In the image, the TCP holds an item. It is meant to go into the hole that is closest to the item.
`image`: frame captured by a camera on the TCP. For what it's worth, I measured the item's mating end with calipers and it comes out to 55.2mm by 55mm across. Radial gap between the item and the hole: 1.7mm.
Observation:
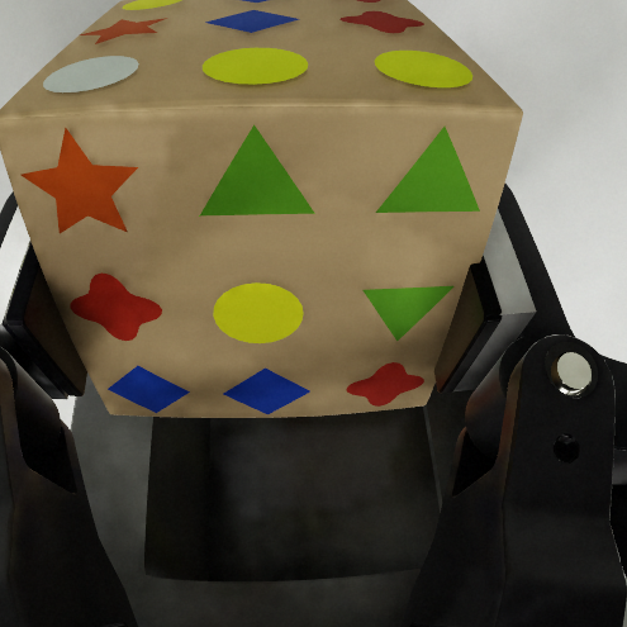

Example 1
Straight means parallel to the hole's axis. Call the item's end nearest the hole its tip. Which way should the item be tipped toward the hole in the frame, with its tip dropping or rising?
rising
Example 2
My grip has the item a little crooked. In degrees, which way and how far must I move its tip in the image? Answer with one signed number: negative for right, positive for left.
-14°
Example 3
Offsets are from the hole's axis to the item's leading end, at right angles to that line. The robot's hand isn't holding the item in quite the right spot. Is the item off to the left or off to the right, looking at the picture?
It's off to the right.
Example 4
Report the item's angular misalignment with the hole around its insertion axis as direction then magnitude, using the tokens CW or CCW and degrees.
CCW 2
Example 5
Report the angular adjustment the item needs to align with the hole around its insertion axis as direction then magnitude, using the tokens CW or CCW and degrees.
CW 2
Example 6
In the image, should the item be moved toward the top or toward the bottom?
Bottom
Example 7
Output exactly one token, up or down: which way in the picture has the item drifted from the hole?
up
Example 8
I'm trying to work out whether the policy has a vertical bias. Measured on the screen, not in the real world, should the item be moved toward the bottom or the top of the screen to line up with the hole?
Bottom
